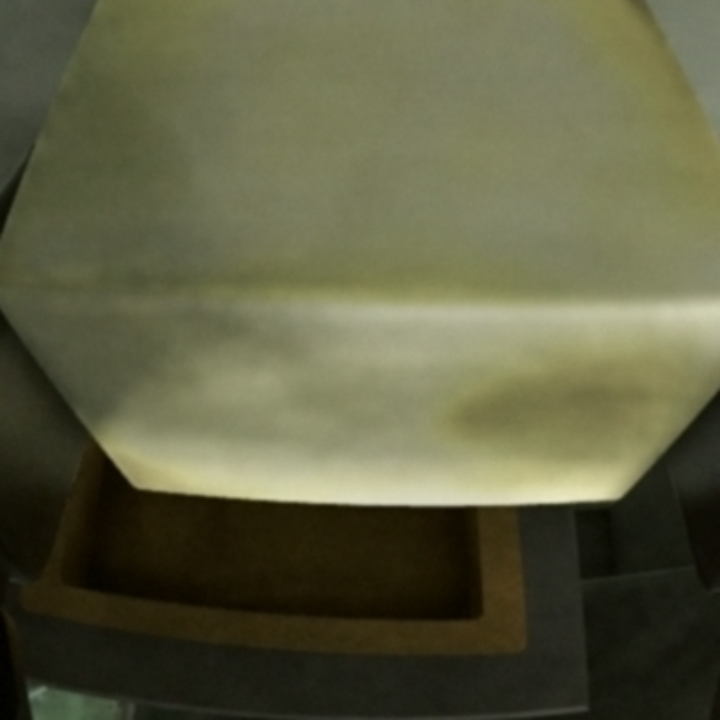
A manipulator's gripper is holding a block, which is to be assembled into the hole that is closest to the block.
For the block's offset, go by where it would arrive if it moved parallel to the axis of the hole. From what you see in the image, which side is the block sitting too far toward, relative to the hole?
The right
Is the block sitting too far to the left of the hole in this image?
No
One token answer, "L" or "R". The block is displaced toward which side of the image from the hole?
R
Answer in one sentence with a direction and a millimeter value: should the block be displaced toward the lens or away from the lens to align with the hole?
It should be displaced 5.8 mm toward the lens.
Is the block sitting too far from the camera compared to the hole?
Yes
